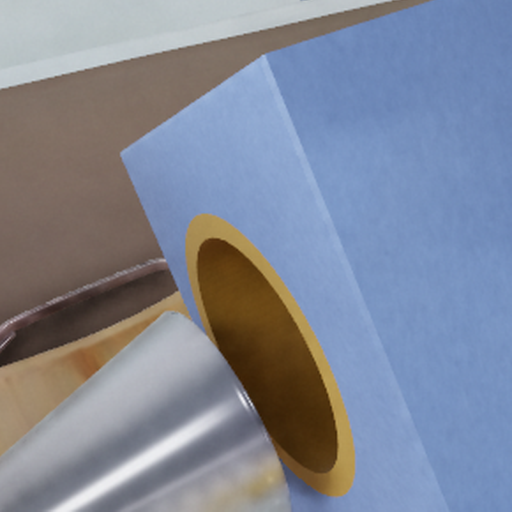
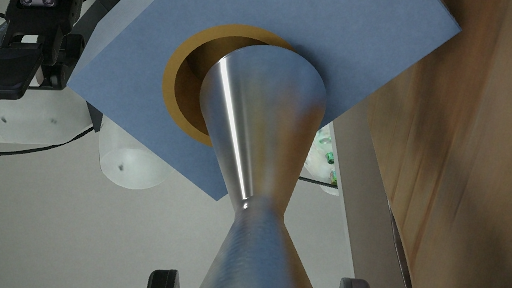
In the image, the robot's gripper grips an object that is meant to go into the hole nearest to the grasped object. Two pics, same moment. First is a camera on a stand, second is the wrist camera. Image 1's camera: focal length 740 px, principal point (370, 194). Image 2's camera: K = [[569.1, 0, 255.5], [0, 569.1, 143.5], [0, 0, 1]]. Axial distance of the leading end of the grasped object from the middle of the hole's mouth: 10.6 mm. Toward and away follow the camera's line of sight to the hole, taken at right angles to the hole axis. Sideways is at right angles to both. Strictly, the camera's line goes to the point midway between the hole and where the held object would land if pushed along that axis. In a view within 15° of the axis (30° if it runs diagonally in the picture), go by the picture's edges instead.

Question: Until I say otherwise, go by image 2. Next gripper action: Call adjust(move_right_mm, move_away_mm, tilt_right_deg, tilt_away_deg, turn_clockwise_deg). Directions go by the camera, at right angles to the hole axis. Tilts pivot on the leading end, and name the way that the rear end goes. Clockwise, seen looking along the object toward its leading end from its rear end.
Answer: adjust(-10.3, 2.7, 1, 1, 0)
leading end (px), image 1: (221, 424)
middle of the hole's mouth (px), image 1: (260, 356)
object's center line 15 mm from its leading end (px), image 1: (148, 468)
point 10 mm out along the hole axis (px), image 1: (214, 382)
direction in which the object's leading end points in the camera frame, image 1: [0.77, -0.36, 0.53]
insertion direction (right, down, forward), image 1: [0.78, -0.37, 0.51]
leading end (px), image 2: (262, 102)
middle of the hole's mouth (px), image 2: (236, 92)
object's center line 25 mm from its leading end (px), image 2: (261, 140)
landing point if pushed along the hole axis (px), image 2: (262, 87)
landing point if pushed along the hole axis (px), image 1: (268, 396)
